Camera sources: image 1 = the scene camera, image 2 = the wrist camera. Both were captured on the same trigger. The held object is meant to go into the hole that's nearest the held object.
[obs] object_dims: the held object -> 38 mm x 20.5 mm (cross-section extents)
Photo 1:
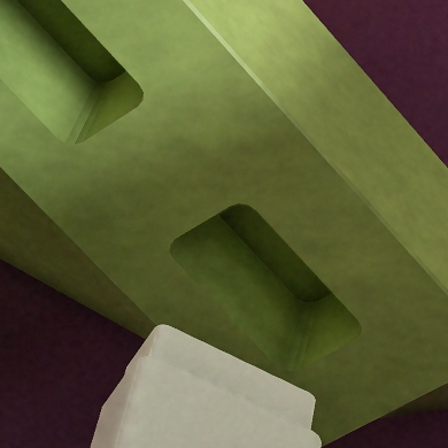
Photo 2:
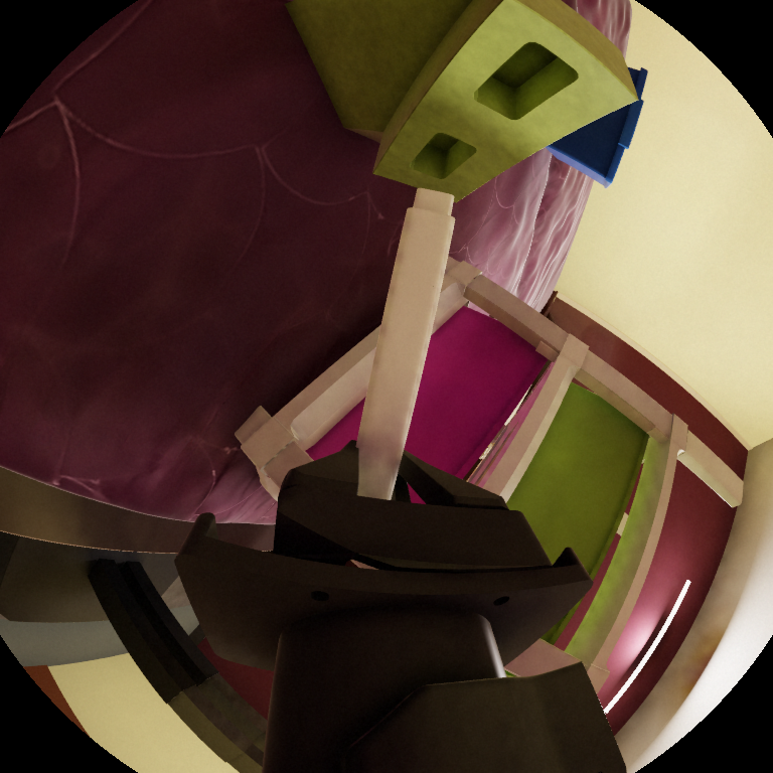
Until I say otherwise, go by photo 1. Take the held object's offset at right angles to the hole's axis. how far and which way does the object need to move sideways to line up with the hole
3.0 mm right

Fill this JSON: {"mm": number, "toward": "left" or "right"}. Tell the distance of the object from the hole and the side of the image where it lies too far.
{"mm": 3.0, "toward": "left"}

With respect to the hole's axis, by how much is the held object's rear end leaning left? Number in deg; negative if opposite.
-3

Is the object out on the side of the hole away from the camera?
No

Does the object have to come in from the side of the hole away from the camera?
No

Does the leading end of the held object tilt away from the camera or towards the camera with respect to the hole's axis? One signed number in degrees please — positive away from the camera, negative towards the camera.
-3

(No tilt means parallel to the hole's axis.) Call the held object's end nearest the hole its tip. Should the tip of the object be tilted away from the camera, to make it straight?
Yes

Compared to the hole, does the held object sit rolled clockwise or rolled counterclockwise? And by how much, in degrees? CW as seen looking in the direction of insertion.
21 deg counterclockwise
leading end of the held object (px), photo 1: (220, 385)
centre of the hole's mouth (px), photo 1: (266, 289)
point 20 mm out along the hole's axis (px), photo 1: (246, 353)
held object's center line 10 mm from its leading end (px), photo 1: (211, 423)
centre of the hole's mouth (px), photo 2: (440, 158)
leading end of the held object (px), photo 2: (433, 205)
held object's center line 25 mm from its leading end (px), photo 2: (423, 253)
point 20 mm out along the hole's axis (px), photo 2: (435, 188)
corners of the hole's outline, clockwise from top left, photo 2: (438, 130), (479, 149), (442, 180), (407, 167)
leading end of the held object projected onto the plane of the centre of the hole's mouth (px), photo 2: (442, 154)
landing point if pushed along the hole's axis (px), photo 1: (253, 281)
